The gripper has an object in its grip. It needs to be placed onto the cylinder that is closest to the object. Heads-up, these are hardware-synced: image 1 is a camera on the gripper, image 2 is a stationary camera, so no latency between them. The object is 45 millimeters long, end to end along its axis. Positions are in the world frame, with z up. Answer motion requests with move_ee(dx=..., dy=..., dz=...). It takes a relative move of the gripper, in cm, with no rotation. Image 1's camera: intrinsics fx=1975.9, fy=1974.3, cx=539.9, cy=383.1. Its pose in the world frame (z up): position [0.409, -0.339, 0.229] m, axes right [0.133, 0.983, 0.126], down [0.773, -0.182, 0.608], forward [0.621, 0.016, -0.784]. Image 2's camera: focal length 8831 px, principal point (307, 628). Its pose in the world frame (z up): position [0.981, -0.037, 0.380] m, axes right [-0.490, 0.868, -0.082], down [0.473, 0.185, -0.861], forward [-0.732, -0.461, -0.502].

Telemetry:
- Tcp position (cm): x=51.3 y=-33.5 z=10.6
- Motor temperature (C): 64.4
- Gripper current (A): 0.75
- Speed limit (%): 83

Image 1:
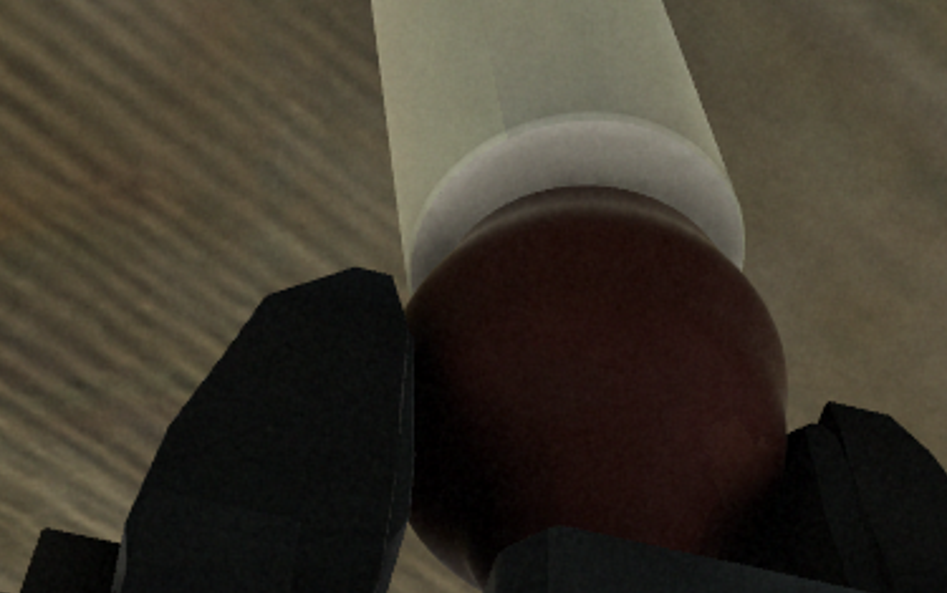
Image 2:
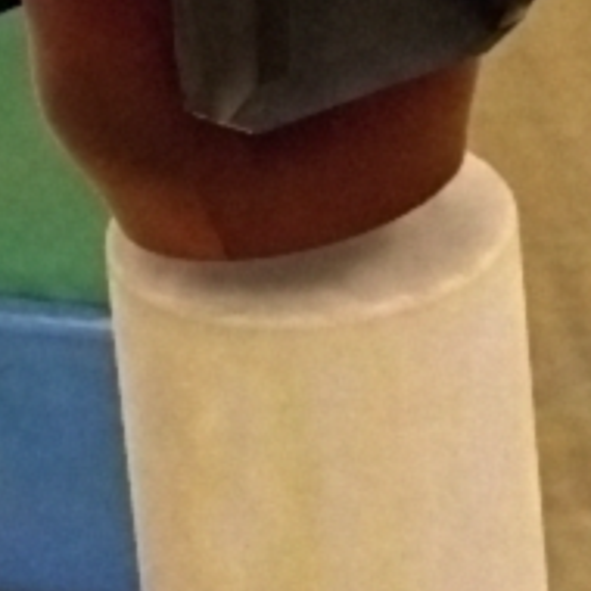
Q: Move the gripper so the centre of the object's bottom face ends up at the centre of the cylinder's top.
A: move_ee(dx=-0.2, dy=0.0, dz=-0.4)
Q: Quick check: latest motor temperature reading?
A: 64.4 C
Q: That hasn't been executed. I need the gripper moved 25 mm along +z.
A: move_ee(dx=0.0, dy=0.0, dz=2.5)
